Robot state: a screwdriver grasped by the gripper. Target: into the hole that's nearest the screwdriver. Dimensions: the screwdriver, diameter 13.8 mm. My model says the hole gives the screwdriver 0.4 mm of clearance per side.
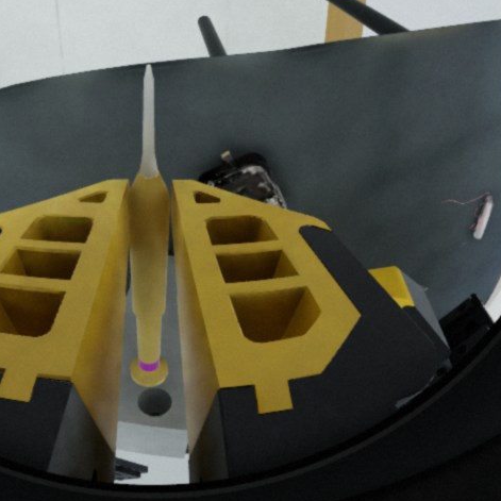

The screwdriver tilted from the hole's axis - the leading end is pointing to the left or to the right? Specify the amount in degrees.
1° left

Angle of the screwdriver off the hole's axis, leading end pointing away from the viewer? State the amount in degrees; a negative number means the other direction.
1

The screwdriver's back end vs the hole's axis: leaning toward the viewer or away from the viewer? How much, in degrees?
1° toward

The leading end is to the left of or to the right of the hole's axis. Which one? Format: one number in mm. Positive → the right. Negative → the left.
-1.9

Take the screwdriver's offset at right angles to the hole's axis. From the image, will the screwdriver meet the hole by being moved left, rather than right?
No
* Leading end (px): (149, 372)
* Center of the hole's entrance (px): (154, 401)
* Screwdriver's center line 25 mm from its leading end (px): (149, 344)
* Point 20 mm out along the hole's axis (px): (154, 385)
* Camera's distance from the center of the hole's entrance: 20.4 cm
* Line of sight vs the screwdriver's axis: 24°
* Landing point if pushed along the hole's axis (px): (150, 401)
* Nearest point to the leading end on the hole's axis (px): (154, 372)
